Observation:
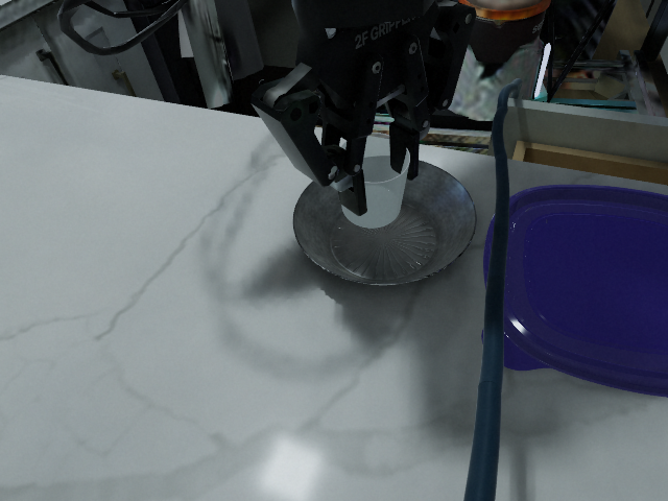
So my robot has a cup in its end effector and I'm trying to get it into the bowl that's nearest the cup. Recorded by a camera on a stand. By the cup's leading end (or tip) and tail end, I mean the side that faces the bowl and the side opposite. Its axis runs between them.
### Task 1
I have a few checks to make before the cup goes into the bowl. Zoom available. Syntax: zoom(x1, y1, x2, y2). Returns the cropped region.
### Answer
zoom(150, 60, 550, 460)
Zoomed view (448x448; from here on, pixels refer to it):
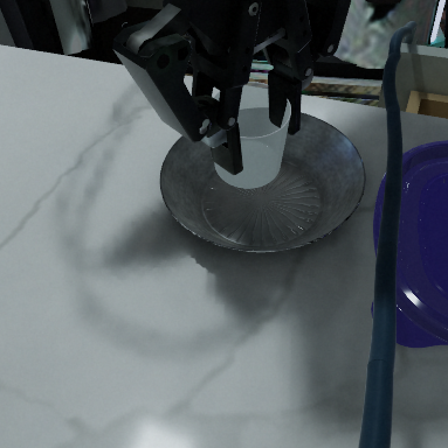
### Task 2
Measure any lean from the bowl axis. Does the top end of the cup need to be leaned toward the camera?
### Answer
No
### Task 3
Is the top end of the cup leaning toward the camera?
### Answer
Yes
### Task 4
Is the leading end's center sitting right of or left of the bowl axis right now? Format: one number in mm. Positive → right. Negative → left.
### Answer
-8.4
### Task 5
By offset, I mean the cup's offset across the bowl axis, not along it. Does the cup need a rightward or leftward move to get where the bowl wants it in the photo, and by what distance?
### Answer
Rightward, 8.4 mm
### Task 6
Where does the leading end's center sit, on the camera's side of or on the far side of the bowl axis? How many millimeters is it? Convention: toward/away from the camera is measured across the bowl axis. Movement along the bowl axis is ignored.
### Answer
Far side, 0.8 mm
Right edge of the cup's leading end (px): (280, 164)
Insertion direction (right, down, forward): [0.09, 0.66, 0.75]
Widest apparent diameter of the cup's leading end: 66 px
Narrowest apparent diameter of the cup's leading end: 49 px
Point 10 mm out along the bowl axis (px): (260, 158)
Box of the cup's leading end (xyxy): [214, 139, 280, 189]
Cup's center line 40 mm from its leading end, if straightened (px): (245, 114)
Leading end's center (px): (247, 163)
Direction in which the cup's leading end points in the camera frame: [0.03, 0.58, 0.82]
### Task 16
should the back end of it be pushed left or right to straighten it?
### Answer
left
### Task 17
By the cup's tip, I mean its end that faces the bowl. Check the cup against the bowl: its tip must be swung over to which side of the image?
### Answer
Right
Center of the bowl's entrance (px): (260, 169)
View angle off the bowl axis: 46°
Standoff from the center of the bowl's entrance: 5.2 mm
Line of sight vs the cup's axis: 41°
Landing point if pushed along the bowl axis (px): (247, 169)
